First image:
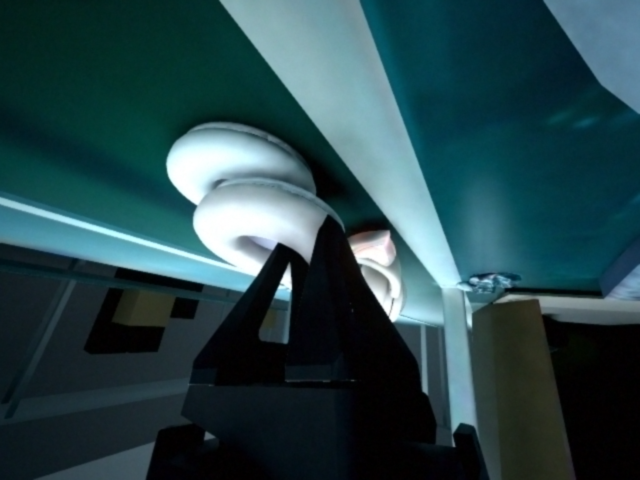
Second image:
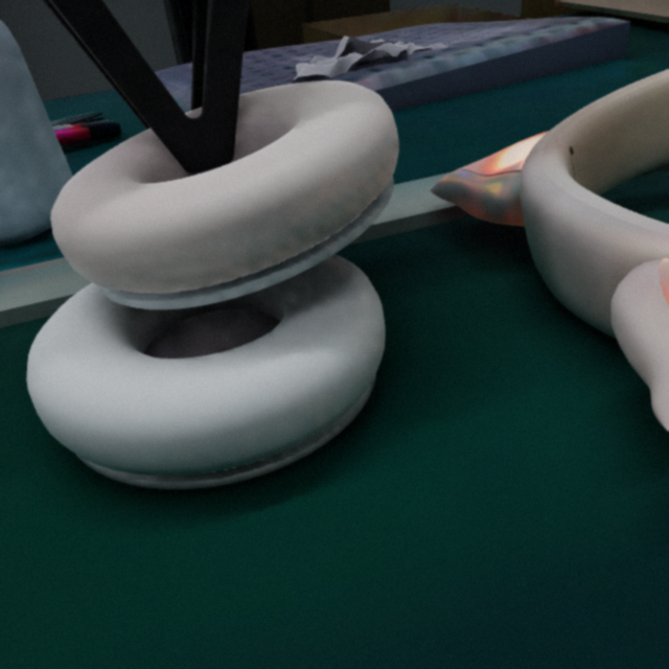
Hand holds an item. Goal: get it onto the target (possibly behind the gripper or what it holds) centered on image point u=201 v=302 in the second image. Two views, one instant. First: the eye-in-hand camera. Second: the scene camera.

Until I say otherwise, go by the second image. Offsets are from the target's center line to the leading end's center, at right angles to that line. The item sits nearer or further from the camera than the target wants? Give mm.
Further, 22.4 mm.
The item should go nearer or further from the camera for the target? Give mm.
Nearer, 22.4 mm.
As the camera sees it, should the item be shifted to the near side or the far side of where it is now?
the near side
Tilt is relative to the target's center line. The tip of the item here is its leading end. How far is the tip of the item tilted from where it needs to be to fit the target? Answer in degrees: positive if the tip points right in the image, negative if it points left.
+10°
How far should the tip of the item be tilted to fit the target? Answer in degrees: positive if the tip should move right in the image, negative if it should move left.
-10°
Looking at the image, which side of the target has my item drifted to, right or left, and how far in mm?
Right, 16.3 mm
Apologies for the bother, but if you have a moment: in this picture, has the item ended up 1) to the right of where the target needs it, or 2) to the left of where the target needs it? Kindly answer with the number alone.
1
